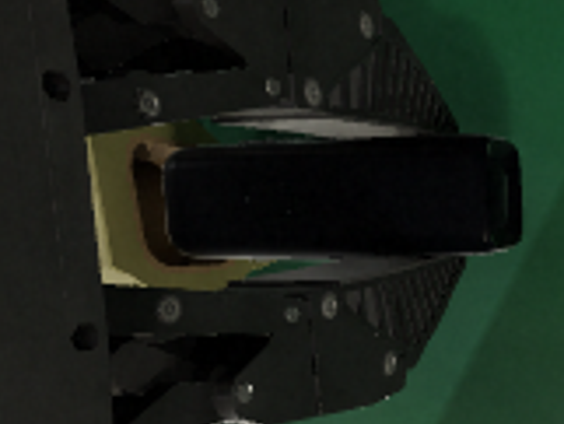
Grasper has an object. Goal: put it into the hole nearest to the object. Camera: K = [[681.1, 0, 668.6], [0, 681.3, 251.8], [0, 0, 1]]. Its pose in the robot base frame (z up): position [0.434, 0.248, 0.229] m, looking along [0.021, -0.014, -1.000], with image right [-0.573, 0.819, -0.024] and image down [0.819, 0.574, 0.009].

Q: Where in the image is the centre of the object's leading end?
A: (202,202)
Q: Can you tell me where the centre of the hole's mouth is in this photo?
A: (186,206)
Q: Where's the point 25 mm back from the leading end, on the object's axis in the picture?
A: (277,200)
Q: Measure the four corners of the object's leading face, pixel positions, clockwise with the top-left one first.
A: (154,152), (237,157), (243,246), (163,254)
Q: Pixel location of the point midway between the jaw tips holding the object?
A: (418,196)
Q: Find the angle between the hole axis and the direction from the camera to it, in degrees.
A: 54.6
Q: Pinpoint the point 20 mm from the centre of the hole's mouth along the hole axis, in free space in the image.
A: (252,194)
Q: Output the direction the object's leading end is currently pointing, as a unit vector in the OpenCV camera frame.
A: [-0.98, 0.01, 0.18]
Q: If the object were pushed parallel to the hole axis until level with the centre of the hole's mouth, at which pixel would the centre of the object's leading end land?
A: (186,205)
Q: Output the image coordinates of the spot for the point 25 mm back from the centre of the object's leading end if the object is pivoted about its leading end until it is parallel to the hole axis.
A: (284,188)
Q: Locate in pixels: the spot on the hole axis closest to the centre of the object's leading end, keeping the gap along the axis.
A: (202,203)
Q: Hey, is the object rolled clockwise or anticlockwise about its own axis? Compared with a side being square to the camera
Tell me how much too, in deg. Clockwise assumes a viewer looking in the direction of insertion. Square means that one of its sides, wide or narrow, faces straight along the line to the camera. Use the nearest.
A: 0.6° clockwise
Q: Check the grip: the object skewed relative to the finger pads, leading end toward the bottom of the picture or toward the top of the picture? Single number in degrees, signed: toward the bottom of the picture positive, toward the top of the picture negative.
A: 0.1
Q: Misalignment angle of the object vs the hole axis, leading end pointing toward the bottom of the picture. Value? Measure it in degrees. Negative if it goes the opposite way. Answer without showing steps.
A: -7.2
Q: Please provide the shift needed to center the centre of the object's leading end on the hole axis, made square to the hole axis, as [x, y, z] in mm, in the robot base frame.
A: [0.1, 0.1, 0.1]
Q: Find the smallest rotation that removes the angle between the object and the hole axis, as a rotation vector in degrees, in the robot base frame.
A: [-6, -6, 9]
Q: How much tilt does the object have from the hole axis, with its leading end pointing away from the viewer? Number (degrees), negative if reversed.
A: 10.3
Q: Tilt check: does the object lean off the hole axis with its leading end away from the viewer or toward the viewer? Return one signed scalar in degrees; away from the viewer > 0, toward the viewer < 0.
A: 10.3
